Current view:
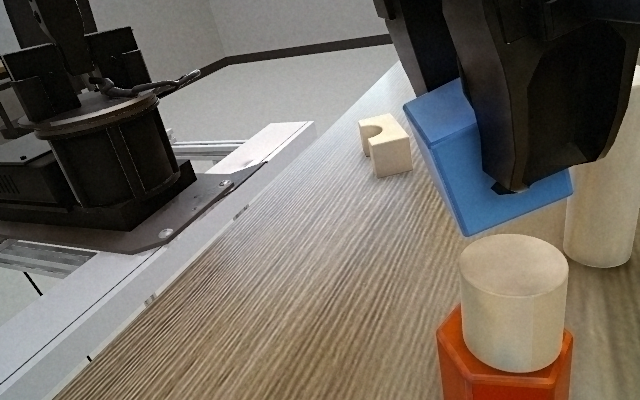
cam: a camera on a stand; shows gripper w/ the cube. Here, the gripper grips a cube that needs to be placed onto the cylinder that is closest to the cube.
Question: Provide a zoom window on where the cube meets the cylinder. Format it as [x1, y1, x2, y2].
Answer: [270, 0, 640, 370]
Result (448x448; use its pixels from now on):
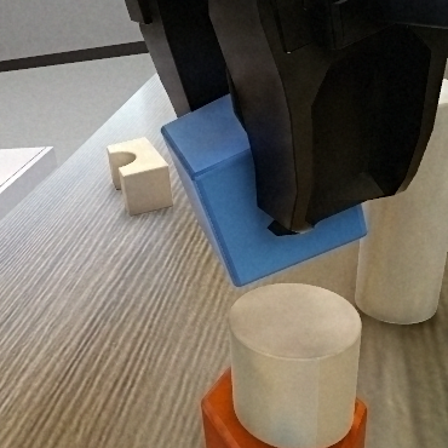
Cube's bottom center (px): (273, 229)
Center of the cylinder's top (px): (291, 316)
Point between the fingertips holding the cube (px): (282, 174)
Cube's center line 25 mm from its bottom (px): (242, 134)
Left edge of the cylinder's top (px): (227, 314)
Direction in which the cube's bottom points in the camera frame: [0.44, 0.76, 0.47]
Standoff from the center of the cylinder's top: 21.2 mm
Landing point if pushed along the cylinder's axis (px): (275, 304)
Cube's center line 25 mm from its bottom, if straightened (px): (270, 123)
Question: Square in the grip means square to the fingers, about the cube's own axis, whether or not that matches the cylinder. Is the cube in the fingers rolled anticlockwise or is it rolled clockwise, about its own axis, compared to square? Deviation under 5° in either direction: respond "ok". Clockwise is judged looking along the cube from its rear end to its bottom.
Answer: Clockwise
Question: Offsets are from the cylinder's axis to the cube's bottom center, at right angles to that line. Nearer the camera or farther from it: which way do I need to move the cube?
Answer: Nearer the camera.
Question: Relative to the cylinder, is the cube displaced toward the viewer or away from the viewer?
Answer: Away from the viewer
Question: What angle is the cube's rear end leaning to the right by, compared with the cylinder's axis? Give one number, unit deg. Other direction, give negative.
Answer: -12.5
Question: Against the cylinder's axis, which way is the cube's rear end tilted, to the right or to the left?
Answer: Left
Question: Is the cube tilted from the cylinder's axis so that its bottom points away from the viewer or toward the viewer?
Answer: Away
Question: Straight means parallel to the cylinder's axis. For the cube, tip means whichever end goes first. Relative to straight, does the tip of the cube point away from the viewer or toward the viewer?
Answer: away
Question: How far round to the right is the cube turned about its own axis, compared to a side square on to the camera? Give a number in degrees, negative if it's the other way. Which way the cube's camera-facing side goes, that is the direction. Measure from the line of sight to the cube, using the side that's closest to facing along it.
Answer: 11.9
